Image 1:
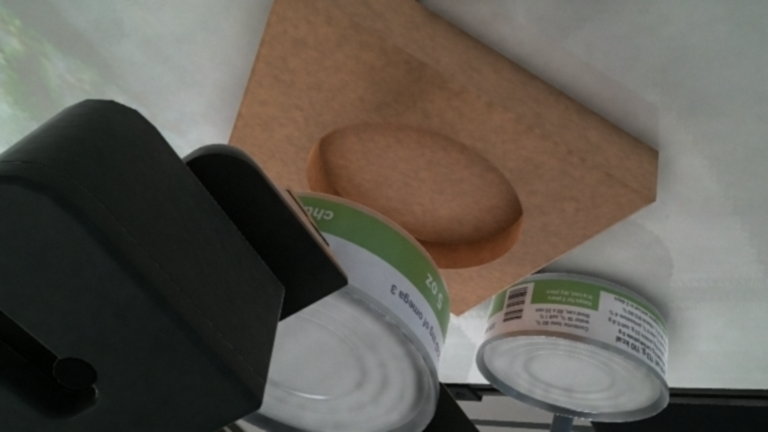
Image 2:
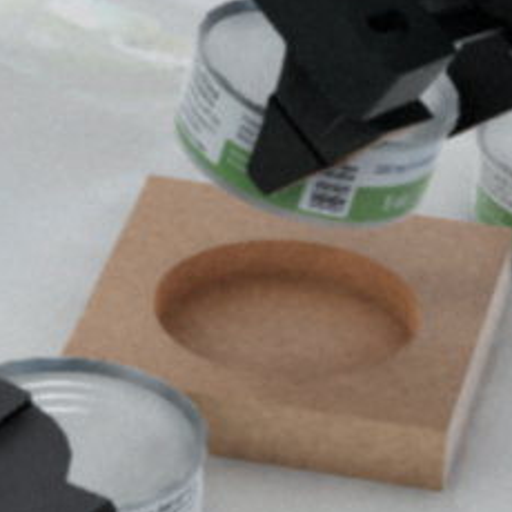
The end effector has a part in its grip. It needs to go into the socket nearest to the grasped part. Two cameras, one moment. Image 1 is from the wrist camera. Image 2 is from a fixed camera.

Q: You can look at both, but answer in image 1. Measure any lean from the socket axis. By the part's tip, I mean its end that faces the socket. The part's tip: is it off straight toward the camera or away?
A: Away, by 14°.

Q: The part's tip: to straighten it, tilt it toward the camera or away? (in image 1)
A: Toward, by 14°.

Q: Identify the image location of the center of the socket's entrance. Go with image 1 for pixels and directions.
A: x=410, y=204

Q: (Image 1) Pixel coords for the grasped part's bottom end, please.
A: x=329, y=284

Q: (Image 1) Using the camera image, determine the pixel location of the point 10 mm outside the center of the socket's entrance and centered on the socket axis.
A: x=402, y=225

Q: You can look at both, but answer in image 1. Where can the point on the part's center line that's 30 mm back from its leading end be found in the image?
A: x=298, y=356

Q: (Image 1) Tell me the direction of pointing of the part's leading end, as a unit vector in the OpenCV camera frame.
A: [0.24, -0.62, 0.74]

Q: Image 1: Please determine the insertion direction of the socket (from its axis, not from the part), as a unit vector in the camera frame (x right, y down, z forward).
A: [0.31, -0.77, 0.56]

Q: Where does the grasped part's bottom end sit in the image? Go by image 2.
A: x=296, y=161

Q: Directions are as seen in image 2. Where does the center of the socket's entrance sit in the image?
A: x=286, y=306

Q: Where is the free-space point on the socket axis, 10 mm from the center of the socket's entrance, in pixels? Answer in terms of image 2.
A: x=288, y=279

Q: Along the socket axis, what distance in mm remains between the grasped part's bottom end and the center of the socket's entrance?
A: 43.9 mm

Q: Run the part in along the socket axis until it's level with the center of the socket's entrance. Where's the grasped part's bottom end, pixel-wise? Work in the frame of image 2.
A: x=289, y=281

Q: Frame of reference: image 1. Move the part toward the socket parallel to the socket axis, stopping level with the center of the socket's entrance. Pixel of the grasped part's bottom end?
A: x=371, y=188
